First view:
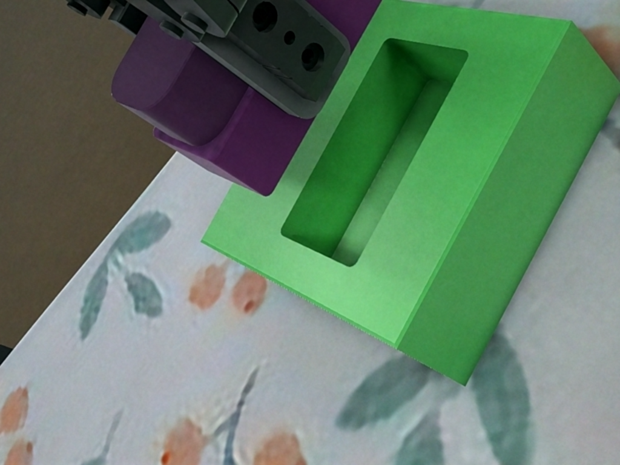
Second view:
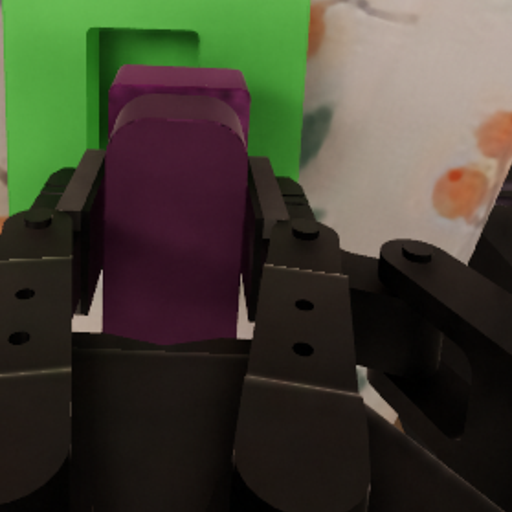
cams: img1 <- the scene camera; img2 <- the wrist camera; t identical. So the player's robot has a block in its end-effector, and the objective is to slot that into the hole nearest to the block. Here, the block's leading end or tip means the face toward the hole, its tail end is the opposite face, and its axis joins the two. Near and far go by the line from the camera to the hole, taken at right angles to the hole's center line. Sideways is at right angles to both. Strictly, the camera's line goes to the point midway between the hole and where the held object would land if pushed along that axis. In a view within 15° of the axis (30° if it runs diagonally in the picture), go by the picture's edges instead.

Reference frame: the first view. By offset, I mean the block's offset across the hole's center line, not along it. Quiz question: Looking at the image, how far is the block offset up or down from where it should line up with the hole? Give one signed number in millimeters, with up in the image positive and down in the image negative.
+1.5 mm
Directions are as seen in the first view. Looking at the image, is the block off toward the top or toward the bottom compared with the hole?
It's off toward the top of the image.
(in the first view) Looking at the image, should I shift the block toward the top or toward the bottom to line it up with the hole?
Shift it toward the bottom of the image.
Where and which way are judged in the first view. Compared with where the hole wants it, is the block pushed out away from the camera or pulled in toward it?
Pushed out
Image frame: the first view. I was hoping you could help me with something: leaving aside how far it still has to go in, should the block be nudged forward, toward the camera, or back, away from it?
forward
